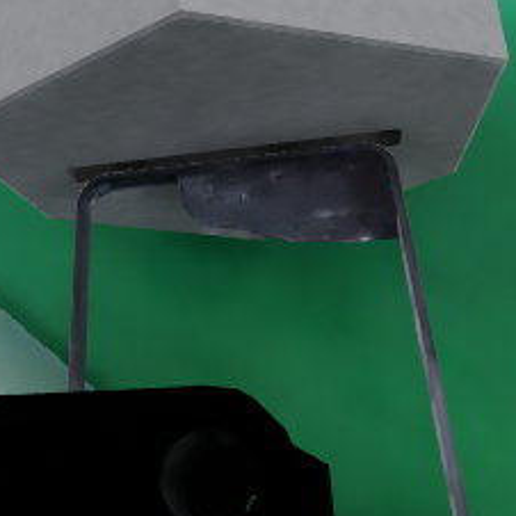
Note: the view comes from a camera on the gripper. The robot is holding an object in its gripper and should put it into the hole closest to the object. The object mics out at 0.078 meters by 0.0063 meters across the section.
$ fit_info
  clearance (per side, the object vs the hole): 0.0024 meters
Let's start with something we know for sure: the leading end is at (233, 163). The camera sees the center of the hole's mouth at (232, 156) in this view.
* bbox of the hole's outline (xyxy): [63, 128, 403, 182]
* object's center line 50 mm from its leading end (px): (247, 357)
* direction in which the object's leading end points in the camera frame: [-0.06, -0.85, 0.52]
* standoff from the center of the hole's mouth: 1.6 mm
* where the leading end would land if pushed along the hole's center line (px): (233, 157)
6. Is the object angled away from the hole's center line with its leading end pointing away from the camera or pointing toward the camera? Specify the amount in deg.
away, 13°
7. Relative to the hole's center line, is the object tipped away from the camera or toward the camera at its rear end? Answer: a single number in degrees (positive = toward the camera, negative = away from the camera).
+13
